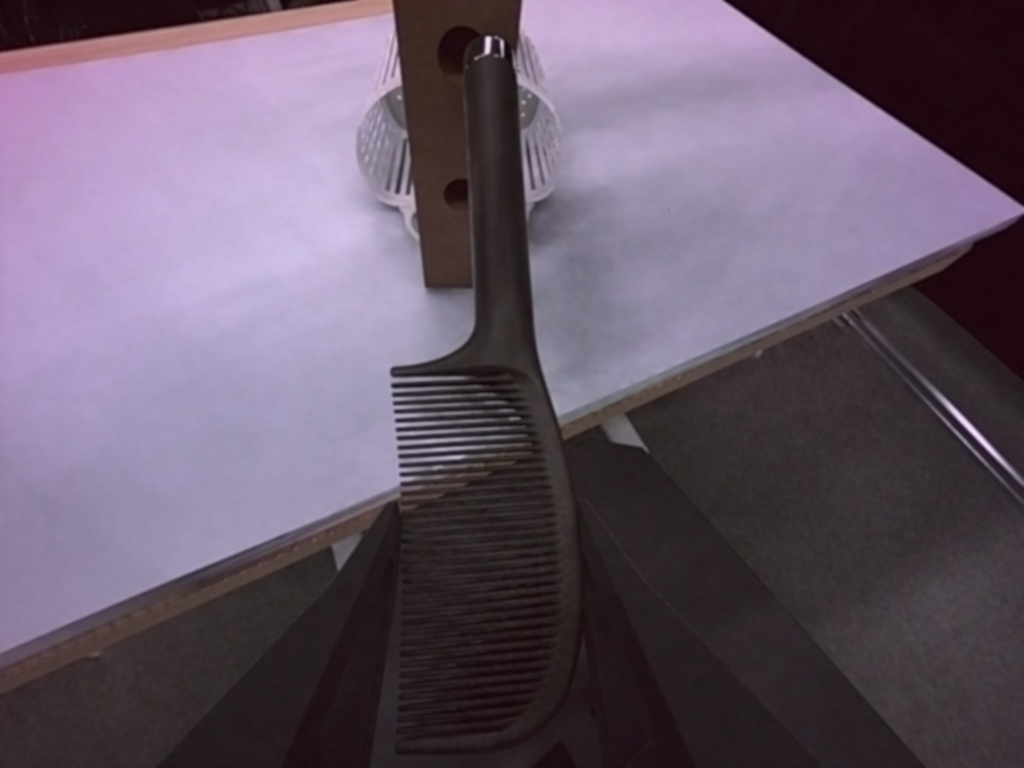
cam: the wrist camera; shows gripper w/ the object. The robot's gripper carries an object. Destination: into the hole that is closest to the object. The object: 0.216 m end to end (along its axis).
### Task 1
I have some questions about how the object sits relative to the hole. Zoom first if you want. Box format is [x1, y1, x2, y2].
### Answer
[330, 0, 640, 310]
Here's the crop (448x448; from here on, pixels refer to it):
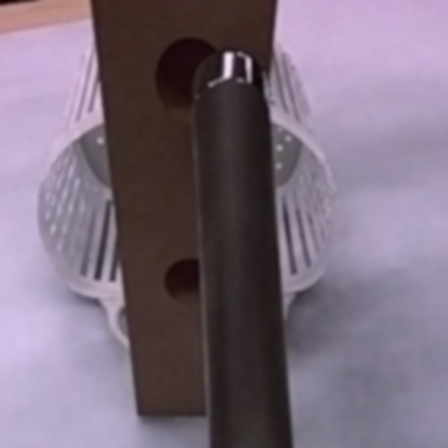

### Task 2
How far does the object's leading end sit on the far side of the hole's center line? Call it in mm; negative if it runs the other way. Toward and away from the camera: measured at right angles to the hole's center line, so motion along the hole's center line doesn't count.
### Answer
-8.8

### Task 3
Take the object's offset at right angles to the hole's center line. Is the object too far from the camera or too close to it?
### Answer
Too close to the camera, by 8.8 mm.

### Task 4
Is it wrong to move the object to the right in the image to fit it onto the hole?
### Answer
Yes

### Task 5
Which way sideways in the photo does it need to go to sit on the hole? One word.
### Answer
left

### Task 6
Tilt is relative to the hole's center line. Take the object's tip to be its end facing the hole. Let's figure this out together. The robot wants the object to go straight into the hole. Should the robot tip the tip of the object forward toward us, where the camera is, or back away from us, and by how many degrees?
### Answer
Back away from us, 16 degrees.

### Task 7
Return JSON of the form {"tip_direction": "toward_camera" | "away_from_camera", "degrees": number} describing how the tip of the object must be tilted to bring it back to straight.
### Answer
{"tip_direction": "away_from_camera", "degrees": 16}

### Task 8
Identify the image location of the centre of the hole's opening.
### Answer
[192, 82]

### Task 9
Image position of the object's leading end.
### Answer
[229, 85]

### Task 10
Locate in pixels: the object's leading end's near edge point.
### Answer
[228, 46]

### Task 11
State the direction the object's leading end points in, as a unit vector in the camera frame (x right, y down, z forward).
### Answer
[-0.06, -0.98, 0.19]

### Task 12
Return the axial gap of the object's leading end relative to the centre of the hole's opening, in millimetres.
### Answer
20.3 mm

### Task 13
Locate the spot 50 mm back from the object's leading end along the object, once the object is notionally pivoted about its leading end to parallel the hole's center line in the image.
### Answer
[241, 214]

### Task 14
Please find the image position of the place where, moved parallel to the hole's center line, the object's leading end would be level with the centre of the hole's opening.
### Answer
[226, 43]
